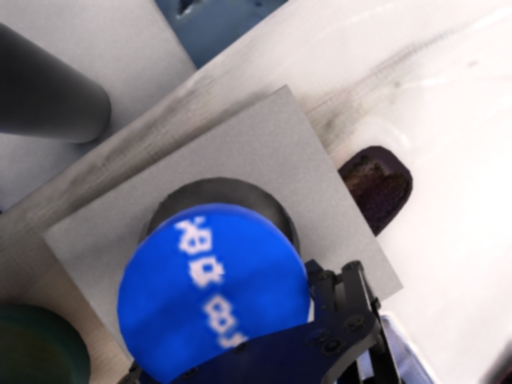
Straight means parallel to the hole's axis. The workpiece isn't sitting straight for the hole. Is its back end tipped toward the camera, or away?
Away
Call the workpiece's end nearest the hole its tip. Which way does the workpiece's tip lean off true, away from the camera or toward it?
Toward
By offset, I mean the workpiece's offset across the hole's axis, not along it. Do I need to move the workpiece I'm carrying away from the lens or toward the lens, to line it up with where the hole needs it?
I need to move it toward the lens.
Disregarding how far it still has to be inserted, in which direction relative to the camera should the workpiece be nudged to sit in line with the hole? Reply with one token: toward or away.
toward
